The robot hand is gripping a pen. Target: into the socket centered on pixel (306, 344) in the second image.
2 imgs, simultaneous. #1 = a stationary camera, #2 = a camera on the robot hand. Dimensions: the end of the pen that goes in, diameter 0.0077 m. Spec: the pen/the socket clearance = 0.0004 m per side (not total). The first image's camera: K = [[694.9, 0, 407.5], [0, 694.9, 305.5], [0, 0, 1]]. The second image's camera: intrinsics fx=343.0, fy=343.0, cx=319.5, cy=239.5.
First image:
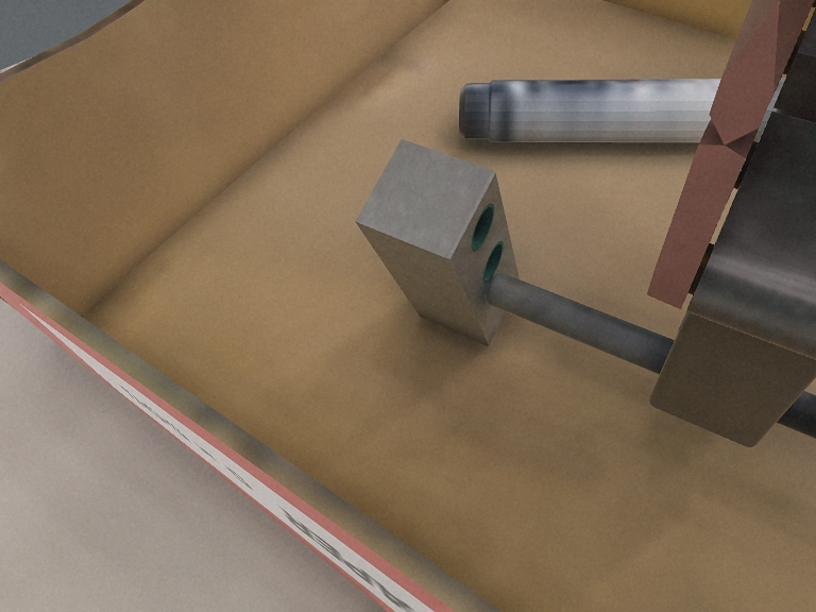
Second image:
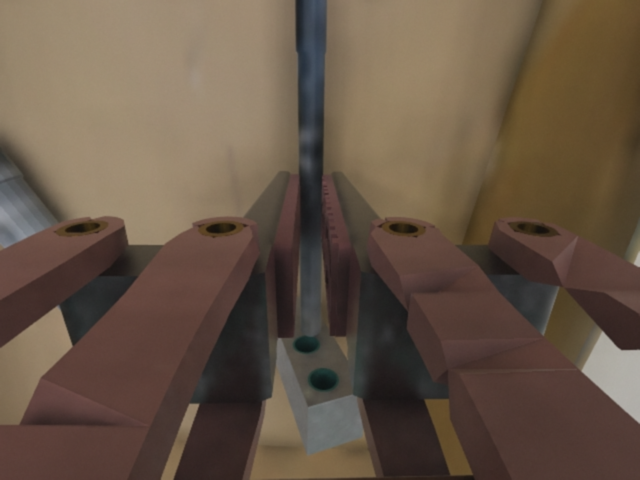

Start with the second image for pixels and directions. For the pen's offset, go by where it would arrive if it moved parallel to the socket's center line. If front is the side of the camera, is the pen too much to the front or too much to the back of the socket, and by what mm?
Too much to the back, 6.8 mm.
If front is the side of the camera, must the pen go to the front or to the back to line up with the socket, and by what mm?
To the front, 6.8 mm.
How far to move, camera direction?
6.8 mm toward the camera.
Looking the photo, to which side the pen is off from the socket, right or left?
Right
